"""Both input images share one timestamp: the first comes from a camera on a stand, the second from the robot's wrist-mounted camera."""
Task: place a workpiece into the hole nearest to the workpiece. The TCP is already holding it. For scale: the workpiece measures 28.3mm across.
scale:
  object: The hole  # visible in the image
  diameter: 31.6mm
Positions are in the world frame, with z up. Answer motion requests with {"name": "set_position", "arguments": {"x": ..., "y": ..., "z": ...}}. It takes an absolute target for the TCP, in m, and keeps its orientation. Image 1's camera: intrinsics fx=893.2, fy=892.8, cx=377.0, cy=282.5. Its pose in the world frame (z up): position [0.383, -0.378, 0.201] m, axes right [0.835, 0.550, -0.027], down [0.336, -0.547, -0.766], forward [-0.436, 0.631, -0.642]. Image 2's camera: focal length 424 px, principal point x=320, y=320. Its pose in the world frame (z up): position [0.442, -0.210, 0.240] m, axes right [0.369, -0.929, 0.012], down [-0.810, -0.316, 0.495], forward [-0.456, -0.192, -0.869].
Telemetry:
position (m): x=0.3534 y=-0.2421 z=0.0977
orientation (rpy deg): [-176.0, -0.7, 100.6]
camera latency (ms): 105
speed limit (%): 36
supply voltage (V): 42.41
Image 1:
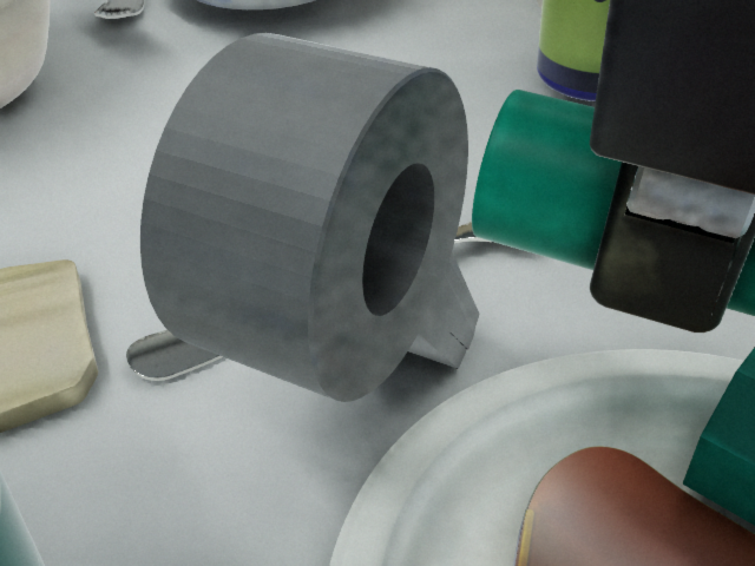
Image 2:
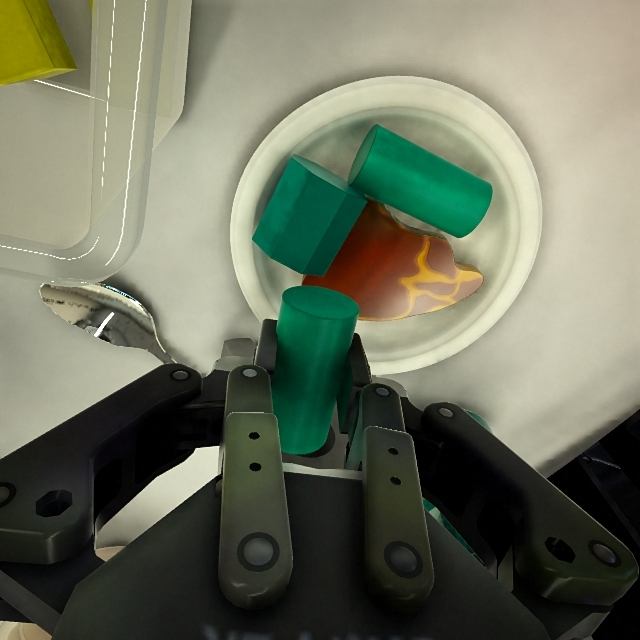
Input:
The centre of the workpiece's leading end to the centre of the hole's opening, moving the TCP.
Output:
{"name": "set_position", "arguments": {"x": 0.3383, "y": -0.2518, "z": 0.0800}}
